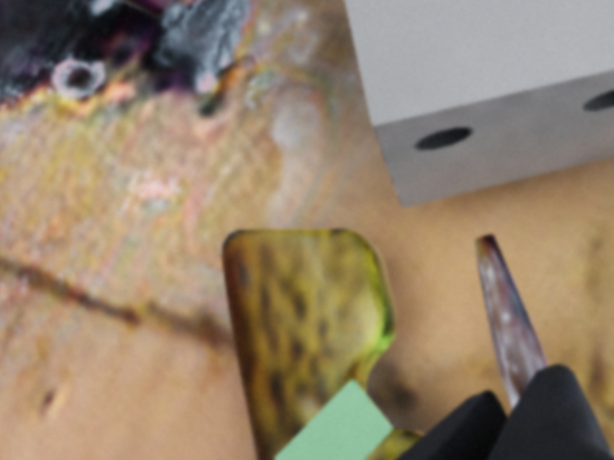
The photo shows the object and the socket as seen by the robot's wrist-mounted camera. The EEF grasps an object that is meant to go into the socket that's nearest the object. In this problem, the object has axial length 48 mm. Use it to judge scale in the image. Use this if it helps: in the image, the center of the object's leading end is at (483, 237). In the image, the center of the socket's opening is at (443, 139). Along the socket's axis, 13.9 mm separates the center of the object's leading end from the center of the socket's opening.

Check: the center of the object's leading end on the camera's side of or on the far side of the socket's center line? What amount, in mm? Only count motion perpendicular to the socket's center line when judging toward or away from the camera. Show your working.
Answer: Leading end at (483, 237), socket at (443, 139)
Gap along the axis ≈ 13.9 mm
Pushed straight in, it lands at (456, 130)
Its miss has a component of 4.9 px towards the camera
Scale that way ≈ 2.44 px/mm
Offset = 4.9 / 2.44 = 2.0 mm
=> 2.0 mm to the camera's side
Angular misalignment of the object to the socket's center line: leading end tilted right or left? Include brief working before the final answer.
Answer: Leading end at (483, 237)
10 mm back along its center line: (507, 317)
If it were straight, that would be at (504, 320)
The difference has a component of 4.1 px right
At about 8.67 px/mm, that's 4.1 / 8.67 = 0.5 mm
Its back end leans asin(0.5 / 10) = 3° that way, so its leading end points left
=> Left
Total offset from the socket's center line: 2.7 mm
